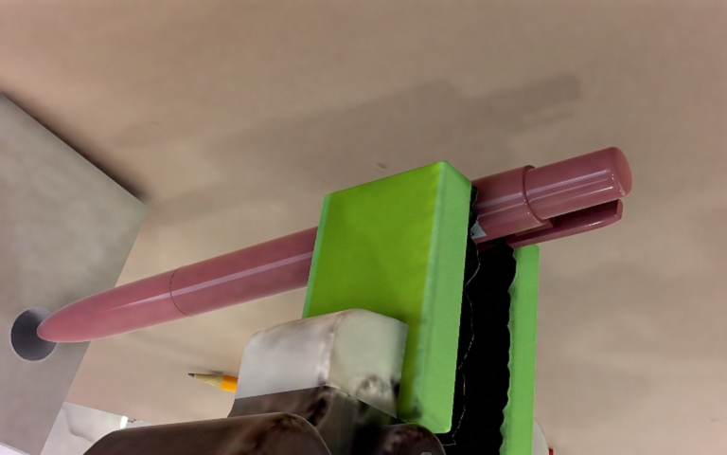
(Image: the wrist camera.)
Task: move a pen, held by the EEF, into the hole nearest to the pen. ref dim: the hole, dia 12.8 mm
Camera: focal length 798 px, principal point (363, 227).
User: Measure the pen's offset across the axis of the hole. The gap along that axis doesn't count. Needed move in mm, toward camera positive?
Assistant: -1.7 mm
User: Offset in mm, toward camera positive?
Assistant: 1.7 mm
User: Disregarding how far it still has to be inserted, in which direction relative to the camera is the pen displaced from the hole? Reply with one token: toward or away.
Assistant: toward
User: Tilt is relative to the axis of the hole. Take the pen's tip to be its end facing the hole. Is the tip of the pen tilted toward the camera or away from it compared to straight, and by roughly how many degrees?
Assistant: Away from the camera, 3°
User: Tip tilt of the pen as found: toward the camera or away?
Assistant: As found, the tip is tilted 3° away from the camera.
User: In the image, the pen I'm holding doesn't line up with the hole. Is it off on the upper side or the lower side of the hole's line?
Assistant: upper
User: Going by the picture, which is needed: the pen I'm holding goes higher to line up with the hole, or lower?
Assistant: lower
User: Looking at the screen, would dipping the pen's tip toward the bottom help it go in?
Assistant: No
